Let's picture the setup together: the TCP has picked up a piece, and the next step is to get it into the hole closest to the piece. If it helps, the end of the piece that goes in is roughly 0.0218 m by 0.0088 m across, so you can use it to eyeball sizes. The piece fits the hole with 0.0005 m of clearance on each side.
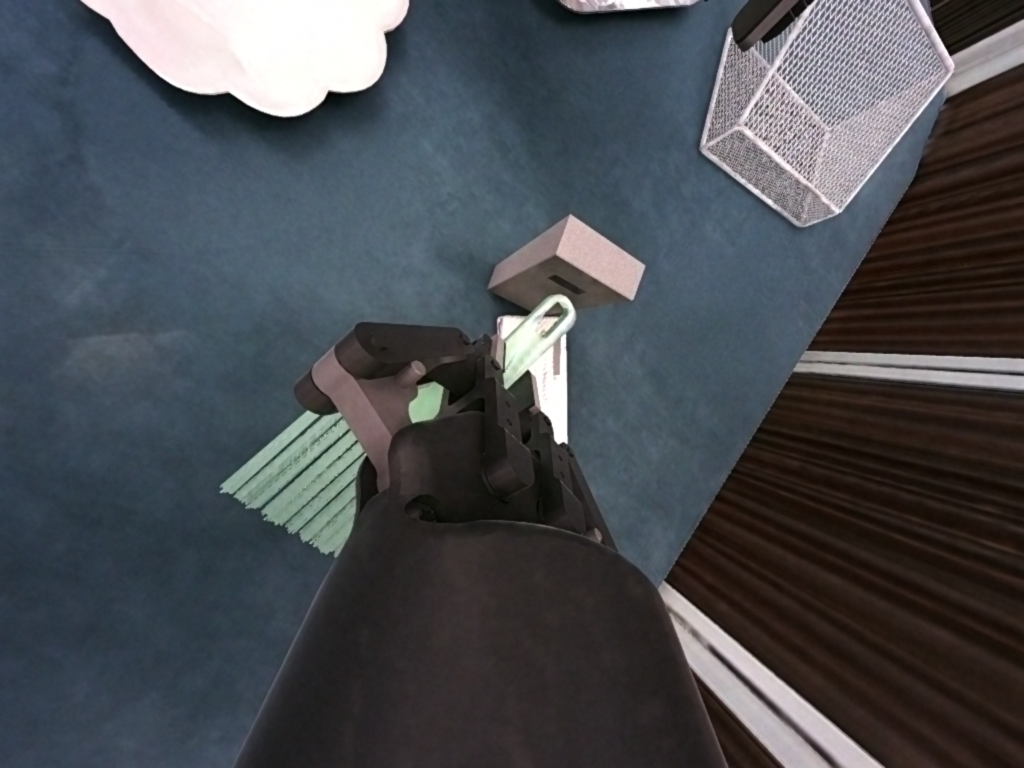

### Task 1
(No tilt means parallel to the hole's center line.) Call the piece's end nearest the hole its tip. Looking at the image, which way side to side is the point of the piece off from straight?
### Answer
Right
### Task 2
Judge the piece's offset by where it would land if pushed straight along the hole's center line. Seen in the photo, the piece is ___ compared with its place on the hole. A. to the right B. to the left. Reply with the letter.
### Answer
A
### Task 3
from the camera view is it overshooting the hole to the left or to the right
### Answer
to the right
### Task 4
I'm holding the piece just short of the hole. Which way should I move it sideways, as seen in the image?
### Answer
Left.
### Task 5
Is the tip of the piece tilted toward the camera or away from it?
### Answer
away
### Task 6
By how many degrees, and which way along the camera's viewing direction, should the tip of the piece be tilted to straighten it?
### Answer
4° toward the camera
